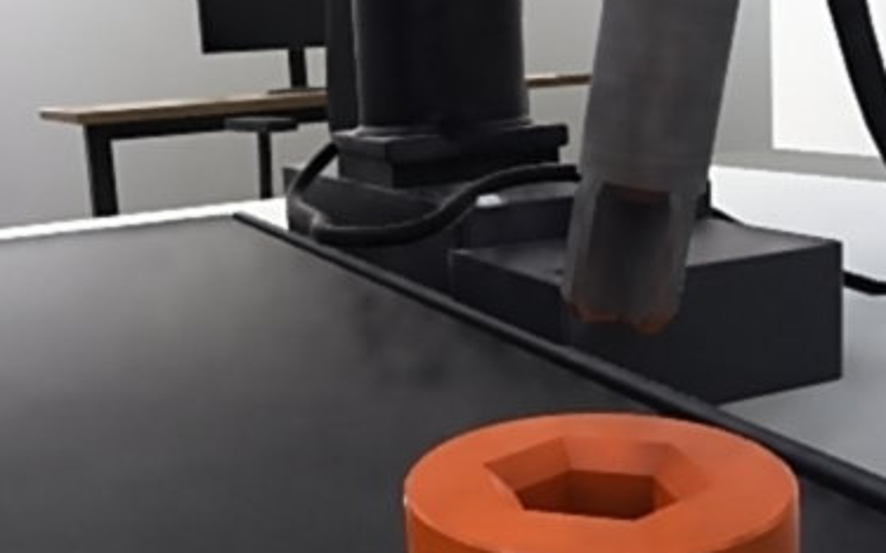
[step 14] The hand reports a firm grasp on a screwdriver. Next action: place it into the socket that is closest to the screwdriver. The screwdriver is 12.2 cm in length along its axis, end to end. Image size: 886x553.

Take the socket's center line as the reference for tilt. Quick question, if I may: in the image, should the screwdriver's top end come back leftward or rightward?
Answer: It should come back 11° leftward.
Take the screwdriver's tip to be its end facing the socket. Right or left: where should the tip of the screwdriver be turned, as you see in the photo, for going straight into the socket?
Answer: right
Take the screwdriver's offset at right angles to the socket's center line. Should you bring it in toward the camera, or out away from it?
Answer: In toward the camera
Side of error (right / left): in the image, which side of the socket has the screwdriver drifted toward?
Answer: Right
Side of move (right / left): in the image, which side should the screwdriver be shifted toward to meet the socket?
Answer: Left
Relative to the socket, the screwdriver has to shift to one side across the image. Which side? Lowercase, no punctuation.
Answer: left
